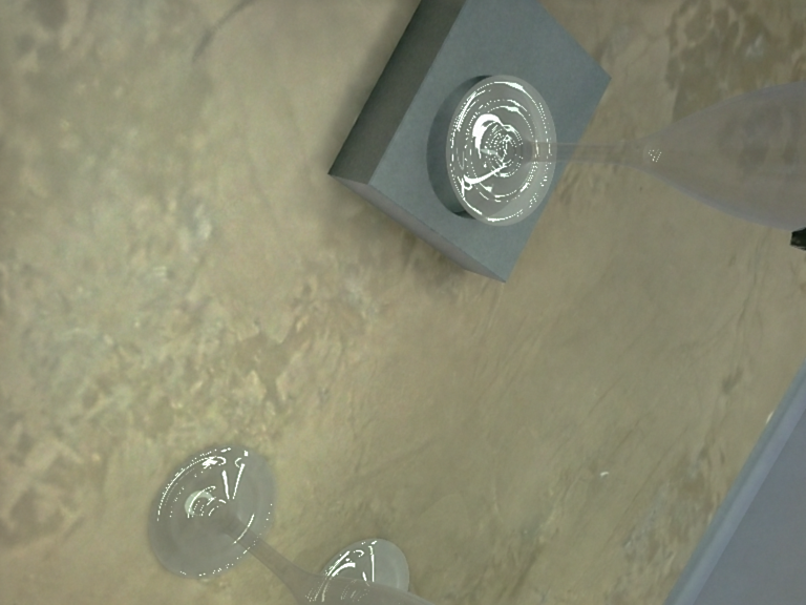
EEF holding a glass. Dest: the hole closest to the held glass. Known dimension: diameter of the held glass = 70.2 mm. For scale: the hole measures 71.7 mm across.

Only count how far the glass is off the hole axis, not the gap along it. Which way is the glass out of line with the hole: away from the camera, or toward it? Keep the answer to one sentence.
It is out of line toward the camera.

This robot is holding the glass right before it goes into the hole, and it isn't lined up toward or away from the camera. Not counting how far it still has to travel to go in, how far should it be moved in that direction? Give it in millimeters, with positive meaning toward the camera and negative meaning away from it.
-13 mm

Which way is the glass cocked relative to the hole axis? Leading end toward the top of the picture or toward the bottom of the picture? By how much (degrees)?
down, 7°

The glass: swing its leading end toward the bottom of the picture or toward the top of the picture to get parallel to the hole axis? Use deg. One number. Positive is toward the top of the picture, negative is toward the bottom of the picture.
7
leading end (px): (500, 151)
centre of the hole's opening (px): (482, 148)
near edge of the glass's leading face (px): (445, 140)
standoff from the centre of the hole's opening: 27 mm
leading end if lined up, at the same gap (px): (519, 155)
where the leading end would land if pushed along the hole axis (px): (463, 143)
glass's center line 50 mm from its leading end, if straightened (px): (577, 166)
